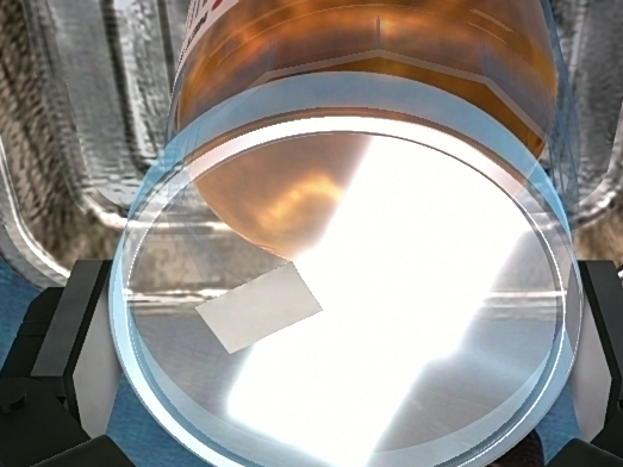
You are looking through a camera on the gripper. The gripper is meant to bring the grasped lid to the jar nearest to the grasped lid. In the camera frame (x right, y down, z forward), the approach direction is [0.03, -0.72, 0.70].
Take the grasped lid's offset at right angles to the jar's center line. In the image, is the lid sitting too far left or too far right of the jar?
Left

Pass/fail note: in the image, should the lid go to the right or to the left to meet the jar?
To the right

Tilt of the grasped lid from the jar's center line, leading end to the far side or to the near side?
Far side

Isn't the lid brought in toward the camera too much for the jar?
No
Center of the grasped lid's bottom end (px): [345, 284]
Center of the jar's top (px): [370, 221]
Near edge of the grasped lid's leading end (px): [344, 71]
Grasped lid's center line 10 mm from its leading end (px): [344, 314]
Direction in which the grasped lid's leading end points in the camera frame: [0.04, -0.55, 0.83]
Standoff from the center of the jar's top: 14.2 mm
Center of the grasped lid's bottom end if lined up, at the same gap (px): [370, 273]
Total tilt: 12 degrees
